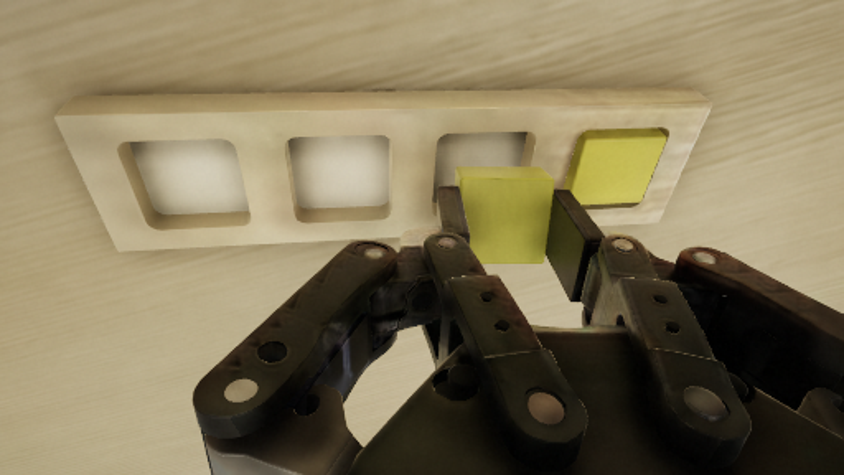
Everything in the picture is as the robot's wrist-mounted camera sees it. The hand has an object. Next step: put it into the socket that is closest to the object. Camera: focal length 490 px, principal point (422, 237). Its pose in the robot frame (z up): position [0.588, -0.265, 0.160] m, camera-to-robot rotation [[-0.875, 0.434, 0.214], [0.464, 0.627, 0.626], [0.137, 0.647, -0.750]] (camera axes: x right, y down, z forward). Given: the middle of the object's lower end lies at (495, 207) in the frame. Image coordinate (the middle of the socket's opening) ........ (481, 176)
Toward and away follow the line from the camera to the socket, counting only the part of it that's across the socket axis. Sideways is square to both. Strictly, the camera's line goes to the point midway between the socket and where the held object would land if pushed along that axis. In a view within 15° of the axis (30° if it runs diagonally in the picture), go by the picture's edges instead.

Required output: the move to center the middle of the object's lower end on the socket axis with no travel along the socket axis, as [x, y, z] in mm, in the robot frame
[-0.4, -8.4, 0.0]
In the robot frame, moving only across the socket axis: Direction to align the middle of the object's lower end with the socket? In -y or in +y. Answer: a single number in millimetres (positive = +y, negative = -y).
-8.4
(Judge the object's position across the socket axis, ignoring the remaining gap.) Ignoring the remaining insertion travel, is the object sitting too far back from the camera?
Yes.
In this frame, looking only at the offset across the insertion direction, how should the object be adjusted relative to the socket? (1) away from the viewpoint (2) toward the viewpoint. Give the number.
2
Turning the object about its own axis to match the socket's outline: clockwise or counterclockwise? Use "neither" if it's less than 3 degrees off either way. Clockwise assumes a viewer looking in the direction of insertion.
neither
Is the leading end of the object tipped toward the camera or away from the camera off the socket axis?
away
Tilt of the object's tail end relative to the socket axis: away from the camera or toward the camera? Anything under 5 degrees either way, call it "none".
toward
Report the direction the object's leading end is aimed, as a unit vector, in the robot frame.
[0.08, 0.32, -0.94]
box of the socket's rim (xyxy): [430, 131, 538, 217]
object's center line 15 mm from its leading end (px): (503, 221)
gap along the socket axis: 8.9 mm
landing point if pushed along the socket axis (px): (489, 192)
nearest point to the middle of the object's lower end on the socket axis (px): (487, 190)
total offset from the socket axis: 8.4 mm
